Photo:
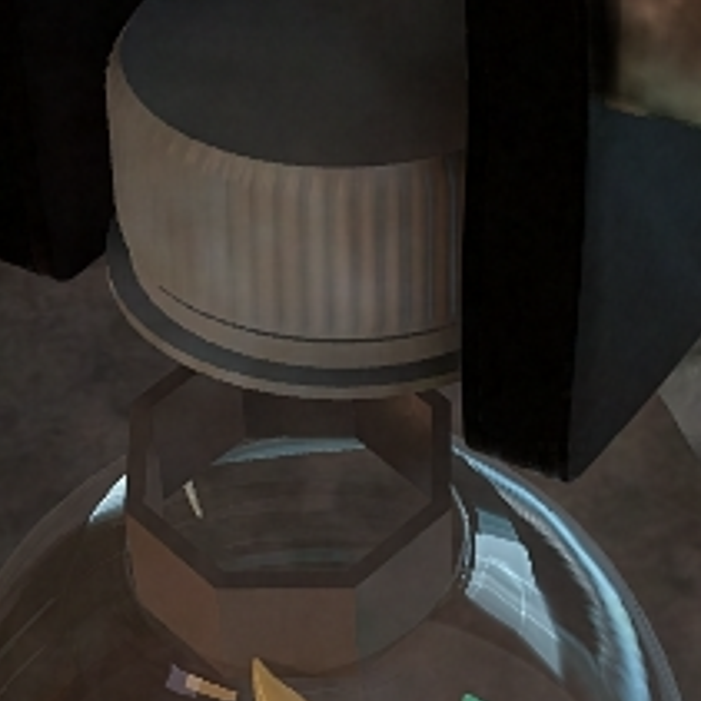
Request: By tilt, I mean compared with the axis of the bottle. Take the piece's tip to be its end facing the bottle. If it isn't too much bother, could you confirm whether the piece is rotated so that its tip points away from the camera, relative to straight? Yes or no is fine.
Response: No

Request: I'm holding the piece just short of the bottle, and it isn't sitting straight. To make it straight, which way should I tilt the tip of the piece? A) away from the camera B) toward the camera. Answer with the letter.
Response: A

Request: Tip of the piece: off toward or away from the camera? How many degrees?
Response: Toward, 15°

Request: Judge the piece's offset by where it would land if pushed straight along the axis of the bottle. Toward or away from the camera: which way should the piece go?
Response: Away from the camera

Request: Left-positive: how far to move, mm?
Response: 4.7 mm

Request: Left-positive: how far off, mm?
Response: -4.7 mm

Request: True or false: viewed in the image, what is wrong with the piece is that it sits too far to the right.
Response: True
